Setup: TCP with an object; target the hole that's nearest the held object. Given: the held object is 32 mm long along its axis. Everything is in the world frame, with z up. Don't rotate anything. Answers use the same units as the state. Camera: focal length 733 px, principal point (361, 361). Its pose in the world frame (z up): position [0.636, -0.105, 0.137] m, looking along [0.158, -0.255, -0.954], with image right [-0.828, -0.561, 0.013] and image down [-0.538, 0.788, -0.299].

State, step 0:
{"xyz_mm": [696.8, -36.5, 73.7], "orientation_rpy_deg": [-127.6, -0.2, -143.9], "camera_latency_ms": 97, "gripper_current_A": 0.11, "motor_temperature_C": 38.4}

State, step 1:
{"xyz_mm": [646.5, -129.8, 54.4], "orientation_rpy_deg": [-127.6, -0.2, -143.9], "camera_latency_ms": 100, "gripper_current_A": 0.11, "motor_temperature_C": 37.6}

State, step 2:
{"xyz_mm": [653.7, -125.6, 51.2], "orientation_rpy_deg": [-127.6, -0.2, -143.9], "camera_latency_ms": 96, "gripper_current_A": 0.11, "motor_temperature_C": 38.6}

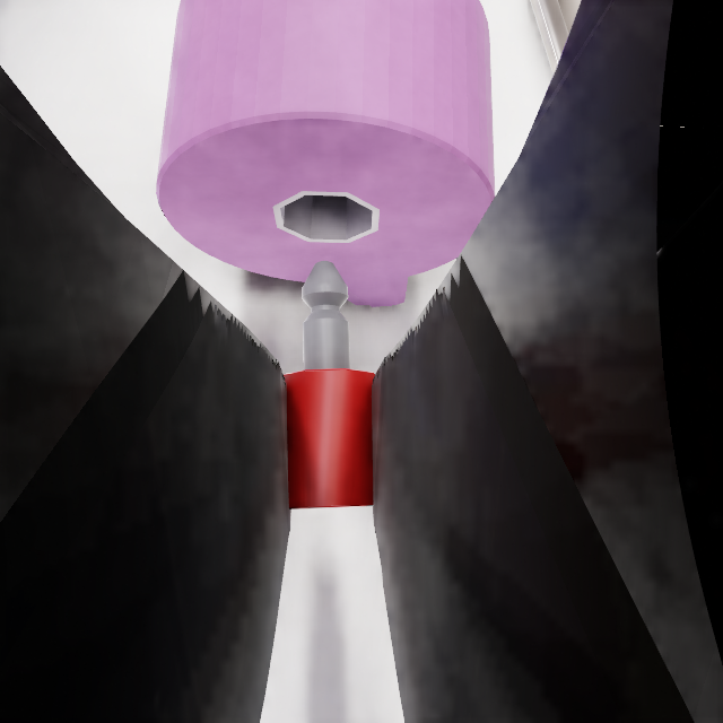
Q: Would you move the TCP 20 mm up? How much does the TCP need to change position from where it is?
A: [0.0, 0.0, 20.0]

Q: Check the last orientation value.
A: [-127.6, -0.2, -143.9]
